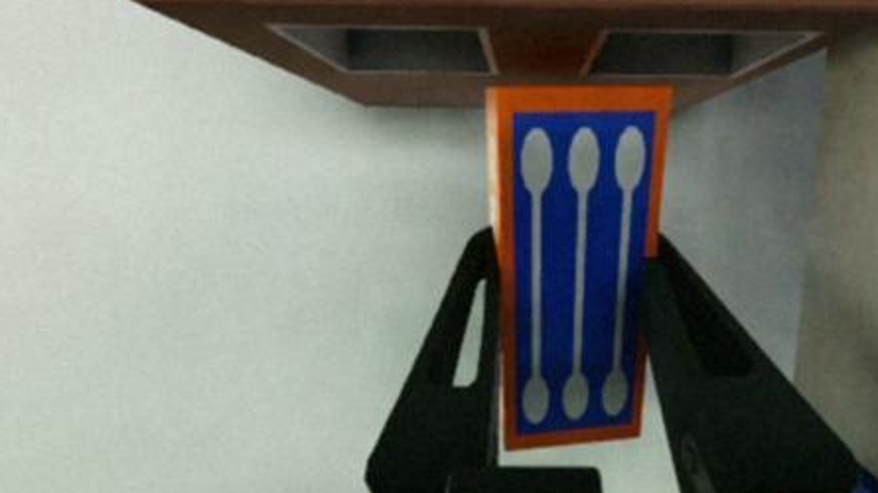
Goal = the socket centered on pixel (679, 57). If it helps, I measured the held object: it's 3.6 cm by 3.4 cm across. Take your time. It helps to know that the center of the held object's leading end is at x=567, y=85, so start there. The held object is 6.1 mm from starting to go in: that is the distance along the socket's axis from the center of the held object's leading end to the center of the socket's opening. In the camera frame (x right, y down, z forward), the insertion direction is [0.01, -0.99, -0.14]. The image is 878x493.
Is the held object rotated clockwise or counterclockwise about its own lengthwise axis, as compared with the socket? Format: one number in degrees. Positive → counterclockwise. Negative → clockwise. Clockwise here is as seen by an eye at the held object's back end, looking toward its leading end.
-8
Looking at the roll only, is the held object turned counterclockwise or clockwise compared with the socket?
clockwise
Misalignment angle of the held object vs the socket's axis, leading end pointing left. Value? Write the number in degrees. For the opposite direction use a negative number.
-1
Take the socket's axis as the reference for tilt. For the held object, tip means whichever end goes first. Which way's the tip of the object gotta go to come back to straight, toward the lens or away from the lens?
Away
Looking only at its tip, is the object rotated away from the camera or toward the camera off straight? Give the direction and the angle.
Toward the camera, 10°
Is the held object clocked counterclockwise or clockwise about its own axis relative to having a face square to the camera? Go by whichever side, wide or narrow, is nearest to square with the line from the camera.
clockwise
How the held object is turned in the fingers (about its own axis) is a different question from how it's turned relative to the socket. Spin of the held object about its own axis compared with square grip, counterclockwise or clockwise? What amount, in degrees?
clockwise, 7°
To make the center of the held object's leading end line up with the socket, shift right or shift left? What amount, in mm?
right, 25.1 mm
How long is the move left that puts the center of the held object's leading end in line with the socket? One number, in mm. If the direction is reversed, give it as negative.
-25.1
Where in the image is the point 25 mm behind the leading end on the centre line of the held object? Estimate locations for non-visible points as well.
x=564, y=191
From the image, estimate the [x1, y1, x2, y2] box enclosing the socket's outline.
[585, 31, 811, 76]
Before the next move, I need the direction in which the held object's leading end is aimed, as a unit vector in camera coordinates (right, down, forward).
[0.00, -0.95, -0.31]
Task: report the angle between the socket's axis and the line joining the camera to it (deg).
77°
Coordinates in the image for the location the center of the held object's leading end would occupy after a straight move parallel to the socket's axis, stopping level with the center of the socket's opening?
x=568, y=58
